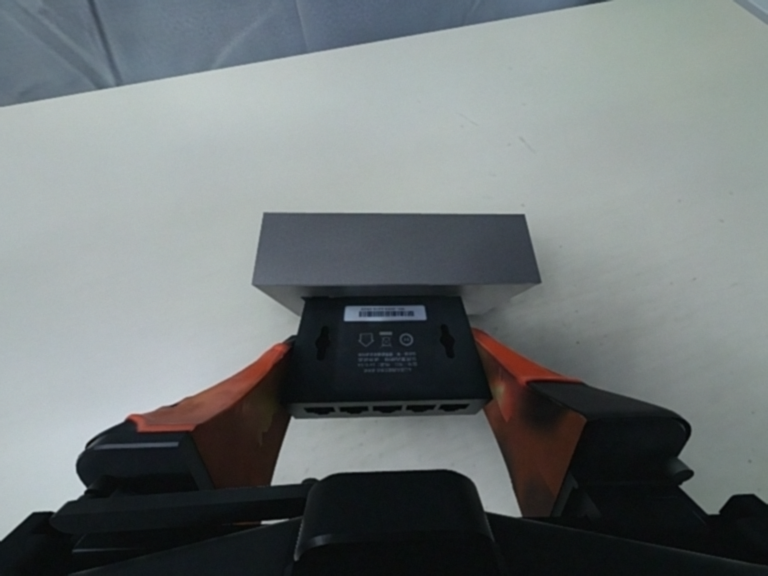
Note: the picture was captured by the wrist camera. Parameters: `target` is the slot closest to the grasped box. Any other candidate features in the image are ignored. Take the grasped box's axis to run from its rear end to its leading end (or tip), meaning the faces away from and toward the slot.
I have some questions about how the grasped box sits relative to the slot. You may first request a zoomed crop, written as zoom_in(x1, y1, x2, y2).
zoom_in(210, 160, 530, 480)
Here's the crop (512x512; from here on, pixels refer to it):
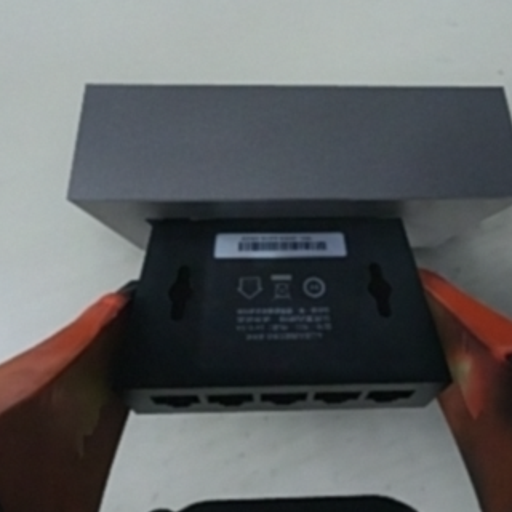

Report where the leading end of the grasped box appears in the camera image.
(278, 239)

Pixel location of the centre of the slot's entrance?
(270, 226)

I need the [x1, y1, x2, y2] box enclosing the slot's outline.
[143, 216, 394, 235]

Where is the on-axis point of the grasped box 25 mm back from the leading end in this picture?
(280, 304)

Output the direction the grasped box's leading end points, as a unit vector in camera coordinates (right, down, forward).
[-0.03, -0.74, 0.67]

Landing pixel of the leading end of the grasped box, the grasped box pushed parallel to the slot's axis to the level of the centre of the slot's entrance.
(278, 226)

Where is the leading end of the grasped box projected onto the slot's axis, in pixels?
(270, 240)

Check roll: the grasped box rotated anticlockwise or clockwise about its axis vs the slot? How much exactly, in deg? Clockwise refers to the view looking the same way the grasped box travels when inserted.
0.6 degrees anticlockwise

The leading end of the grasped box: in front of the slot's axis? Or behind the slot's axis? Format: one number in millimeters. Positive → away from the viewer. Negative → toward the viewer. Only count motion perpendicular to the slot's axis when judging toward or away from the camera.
-0.2

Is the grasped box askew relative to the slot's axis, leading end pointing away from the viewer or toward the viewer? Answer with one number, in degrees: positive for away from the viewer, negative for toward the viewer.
+23.3
